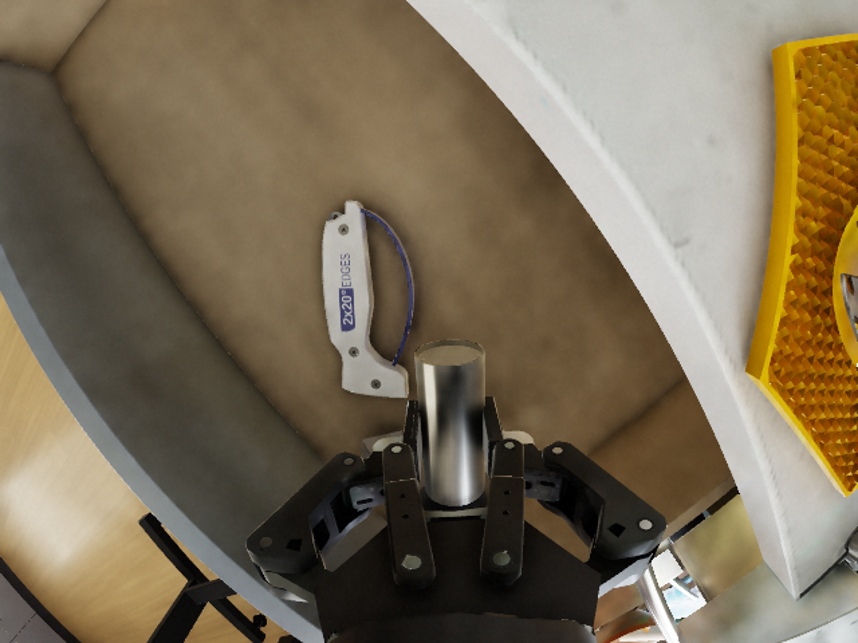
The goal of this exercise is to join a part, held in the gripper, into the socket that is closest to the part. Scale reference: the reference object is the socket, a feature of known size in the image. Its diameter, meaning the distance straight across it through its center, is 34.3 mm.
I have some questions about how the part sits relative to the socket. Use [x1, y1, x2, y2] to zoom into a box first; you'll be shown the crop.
[330, 280, 630, 580]
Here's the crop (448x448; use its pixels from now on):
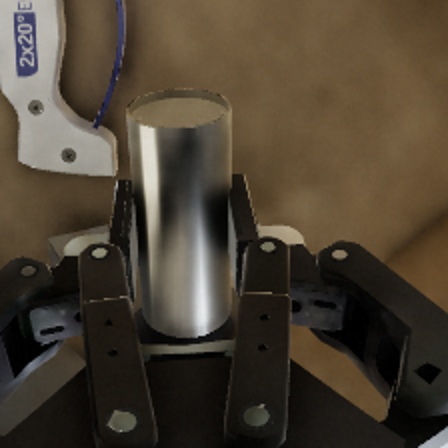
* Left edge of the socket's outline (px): [133, 327]
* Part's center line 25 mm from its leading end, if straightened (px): [184, 248]
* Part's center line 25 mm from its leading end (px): [184, 252]
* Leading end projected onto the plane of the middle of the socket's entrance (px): [187, 328]
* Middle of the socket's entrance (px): [180, 325]
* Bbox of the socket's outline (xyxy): [133, 299, 227, 355]
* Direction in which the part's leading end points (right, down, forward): [0.06, 0.95, 0.31]
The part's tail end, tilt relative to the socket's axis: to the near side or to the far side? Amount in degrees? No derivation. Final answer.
5° to the near side
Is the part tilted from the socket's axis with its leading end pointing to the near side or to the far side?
Far side
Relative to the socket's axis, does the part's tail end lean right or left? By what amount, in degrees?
0°
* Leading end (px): [186, 308]
